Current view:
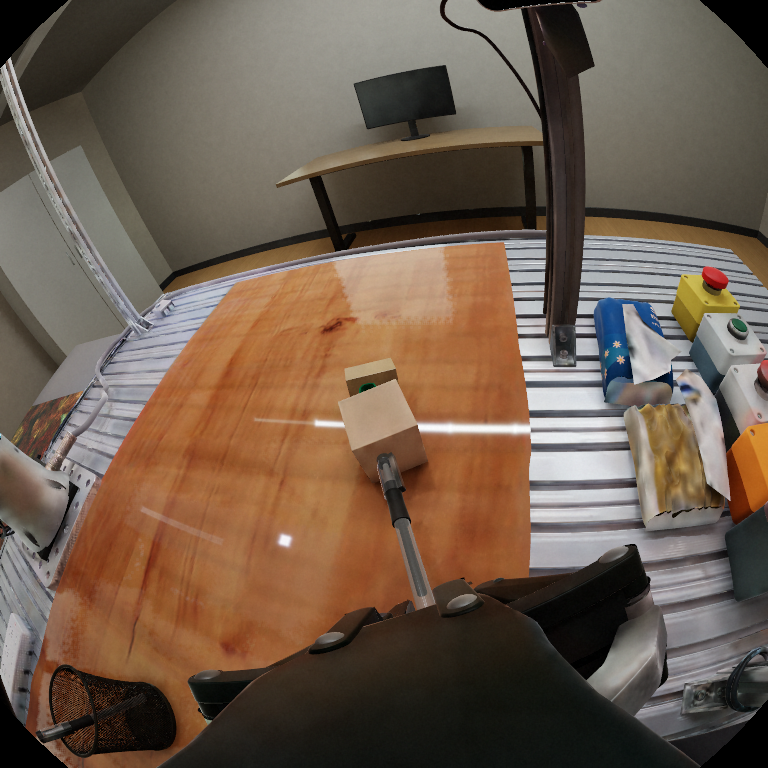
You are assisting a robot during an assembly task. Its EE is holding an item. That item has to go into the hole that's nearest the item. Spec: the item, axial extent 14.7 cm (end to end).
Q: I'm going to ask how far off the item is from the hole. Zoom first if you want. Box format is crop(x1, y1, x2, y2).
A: crop(300, 360, 460, 520)
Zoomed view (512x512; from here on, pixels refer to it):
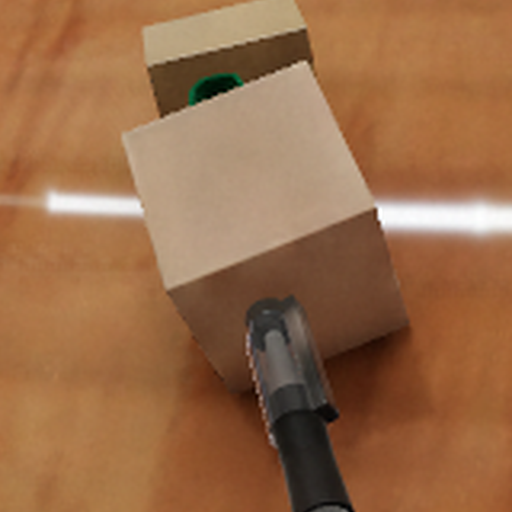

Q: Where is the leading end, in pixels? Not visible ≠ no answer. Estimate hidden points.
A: (271, 313)

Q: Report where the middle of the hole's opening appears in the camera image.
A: (217, 95)

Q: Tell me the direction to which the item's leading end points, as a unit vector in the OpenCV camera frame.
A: [-0.16, -0.41, 0.90]

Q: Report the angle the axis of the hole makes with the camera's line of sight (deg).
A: 26°

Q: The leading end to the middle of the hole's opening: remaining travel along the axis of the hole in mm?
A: 120.4 mm

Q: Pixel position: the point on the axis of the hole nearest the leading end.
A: (271, 313)

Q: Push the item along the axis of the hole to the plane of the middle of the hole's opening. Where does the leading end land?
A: (217, 95)

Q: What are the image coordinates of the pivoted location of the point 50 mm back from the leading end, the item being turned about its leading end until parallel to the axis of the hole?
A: (309, 460)

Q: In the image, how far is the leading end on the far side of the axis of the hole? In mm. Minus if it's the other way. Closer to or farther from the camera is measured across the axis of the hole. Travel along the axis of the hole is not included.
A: 0.1

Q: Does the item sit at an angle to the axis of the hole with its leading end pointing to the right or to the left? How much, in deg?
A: left, 1°

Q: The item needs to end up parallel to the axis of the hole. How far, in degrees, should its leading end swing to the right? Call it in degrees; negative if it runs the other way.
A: 1
